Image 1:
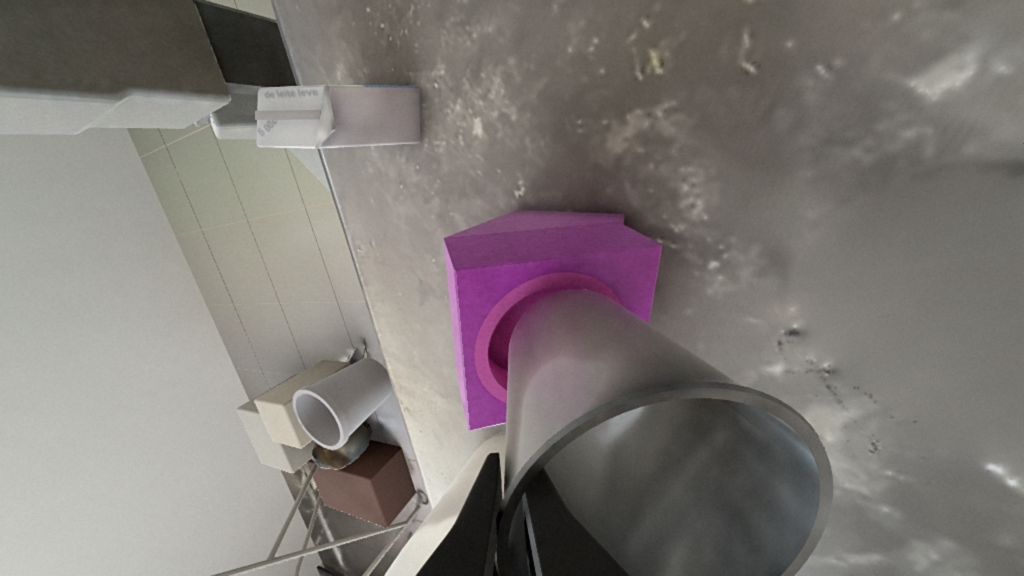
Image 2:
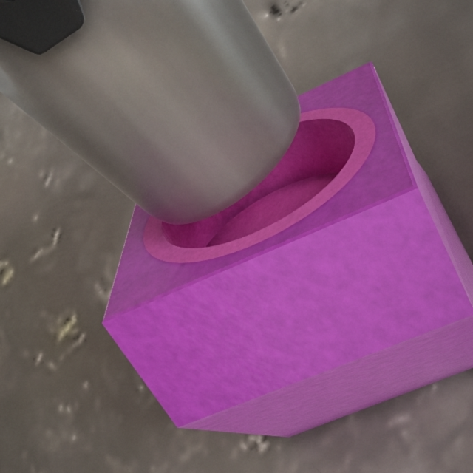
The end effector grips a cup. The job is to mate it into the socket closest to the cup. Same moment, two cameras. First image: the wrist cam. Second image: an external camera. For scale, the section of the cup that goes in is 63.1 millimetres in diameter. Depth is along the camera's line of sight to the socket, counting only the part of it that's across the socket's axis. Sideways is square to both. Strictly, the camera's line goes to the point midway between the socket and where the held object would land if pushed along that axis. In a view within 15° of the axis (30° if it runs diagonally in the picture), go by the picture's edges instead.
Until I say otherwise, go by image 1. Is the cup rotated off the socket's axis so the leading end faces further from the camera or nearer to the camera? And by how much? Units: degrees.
further, 12°
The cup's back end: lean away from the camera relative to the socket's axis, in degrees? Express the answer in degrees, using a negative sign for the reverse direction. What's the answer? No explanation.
-12
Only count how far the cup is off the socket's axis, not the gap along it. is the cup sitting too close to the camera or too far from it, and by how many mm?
too close to the camera, 3 mm
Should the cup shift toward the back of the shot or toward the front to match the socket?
Toward the back
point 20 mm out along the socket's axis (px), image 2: [225, 126]
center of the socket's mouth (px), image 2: [255, 179]
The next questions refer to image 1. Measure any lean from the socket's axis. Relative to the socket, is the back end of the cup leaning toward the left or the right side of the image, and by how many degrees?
Toward the left side, 5 degrees
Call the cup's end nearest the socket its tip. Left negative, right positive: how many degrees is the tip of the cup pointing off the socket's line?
5°
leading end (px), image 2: [224, 156]
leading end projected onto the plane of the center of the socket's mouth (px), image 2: [238, 180]
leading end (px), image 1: [569, 345]
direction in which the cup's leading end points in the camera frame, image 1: [-0.09, -0.31, 0.95]
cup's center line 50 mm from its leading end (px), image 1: [603, 409]
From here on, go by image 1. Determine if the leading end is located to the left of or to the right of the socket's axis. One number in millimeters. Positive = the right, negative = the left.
7
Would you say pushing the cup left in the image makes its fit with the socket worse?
No
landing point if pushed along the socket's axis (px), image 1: [562, 334]
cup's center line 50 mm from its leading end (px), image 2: [123, 37]
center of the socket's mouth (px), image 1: [553, 346]
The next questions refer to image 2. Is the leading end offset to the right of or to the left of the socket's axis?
left
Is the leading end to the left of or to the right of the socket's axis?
left
